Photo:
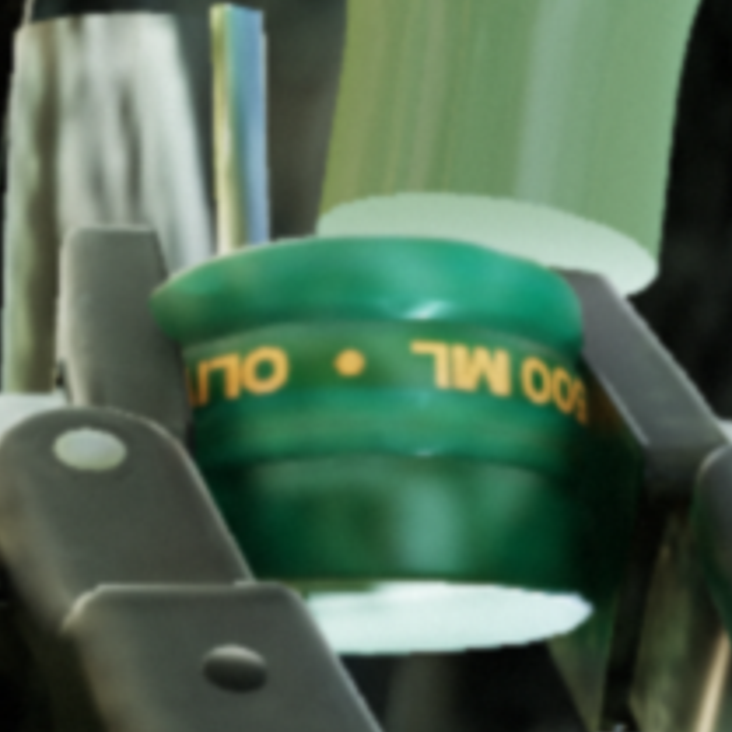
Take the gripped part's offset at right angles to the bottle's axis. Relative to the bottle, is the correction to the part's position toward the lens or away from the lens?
Away from the lens
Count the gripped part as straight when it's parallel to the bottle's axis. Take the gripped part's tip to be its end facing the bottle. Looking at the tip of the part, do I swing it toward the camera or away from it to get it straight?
Toward
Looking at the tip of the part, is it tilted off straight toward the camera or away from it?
Away
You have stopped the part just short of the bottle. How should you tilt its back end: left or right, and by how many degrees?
Left, 10.1°
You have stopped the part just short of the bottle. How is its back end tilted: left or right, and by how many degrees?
Right, 10.1°
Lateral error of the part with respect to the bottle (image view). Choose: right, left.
Left
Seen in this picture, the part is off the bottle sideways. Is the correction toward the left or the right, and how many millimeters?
Toward the right, 9 mm
